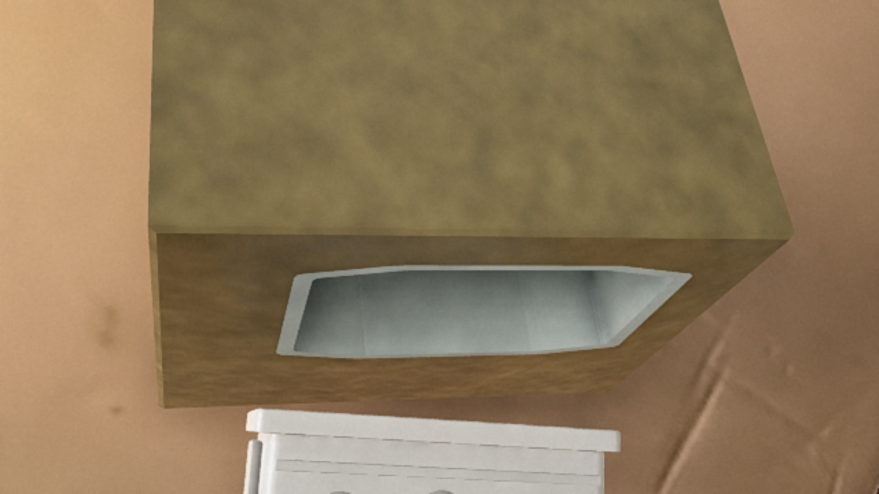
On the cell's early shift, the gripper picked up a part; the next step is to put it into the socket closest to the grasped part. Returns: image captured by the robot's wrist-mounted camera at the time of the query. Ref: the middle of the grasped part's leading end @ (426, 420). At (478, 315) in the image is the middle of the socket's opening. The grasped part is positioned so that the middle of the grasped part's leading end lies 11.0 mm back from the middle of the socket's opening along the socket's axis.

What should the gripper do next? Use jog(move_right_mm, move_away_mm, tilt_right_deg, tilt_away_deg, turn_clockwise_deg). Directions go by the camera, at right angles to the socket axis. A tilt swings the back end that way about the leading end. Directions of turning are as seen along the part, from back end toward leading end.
jog(8.1, -5.0, 11, -15, 0)
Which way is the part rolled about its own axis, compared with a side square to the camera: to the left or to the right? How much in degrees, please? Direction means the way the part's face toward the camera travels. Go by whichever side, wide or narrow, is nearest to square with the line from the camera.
right, 13°
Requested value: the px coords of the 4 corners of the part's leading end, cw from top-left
(247, 411), (256, 407), (623, 430), (558, 430)
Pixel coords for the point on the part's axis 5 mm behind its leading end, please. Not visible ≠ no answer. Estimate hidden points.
(424, 461)
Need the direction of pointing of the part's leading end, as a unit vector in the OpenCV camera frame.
[0.06, -0.98, 0.20]
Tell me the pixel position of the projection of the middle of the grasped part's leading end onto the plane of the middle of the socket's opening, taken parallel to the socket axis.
(417, 338)
